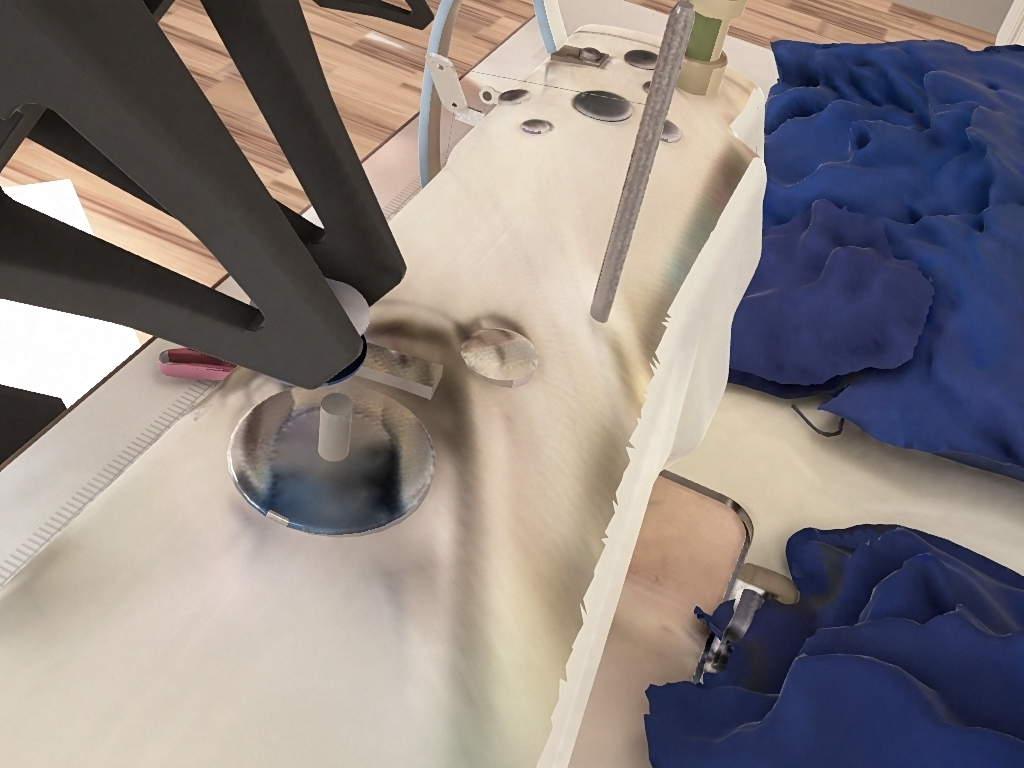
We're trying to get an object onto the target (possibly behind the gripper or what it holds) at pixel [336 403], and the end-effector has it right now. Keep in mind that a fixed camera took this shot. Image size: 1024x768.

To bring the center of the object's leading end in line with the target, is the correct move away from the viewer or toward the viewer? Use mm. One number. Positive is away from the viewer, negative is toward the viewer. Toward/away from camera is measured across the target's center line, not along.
-11
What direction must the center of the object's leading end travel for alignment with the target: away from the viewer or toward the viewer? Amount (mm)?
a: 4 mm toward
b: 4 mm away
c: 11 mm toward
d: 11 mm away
c
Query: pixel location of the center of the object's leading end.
(308, 347)
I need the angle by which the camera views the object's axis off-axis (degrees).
48°
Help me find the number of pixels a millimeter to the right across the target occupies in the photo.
5.7
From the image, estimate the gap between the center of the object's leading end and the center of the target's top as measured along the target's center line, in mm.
3 mm
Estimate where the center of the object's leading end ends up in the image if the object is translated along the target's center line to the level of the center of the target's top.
(307, 361)
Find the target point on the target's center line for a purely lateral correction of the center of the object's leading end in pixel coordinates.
(337, 390)
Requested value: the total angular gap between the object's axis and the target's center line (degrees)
0°
